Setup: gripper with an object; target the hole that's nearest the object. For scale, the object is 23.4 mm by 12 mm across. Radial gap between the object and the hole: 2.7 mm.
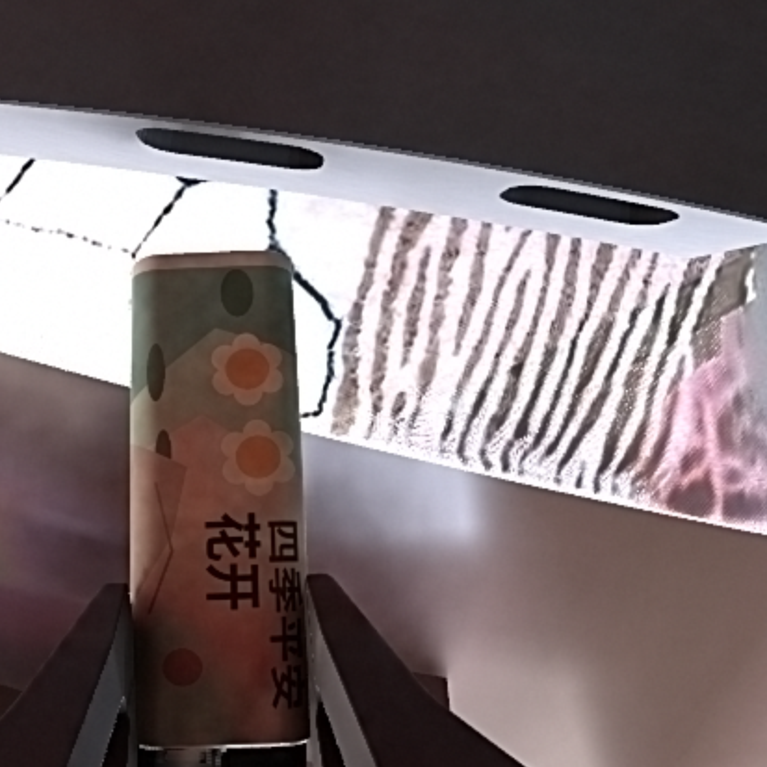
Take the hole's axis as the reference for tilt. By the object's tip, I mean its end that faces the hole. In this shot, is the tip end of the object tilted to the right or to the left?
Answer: It's tilted to the left.
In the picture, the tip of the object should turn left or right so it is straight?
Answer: right
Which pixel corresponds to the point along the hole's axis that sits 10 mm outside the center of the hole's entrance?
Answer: (220, 213)
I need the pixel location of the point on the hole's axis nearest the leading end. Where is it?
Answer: (212, 267)
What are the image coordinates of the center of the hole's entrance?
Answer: (230, 149)
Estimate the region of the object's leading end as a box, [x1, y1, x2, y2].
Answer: [131, 247, 291, 283]
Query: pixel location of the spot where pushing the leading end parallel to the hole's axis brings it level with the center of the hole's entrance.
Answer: (230, 145)
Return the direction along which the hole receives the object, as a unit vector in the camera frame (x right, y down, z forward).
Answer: [0.15, -0.99, 0.03]
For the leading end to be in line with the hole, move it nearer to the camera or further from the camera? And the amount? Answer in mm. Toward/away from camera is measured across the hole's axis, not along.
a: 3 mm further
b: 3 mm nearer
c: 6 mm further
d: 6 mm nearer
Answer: a
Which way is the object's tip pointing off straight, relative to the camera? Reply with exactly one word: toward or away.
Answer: away
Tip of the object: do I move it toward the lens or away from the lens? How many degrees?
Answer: Toward the lens, 20°
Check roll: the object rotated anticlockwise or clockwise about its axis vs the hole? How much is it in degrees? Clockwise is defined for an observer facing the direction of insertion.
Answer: 1° clockwise
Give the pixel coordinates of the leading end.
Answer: (211, 266)
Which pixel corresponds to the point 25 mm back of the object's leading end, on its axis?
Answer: (215, 432)
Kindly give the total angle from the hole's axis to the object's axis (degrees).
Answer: 22
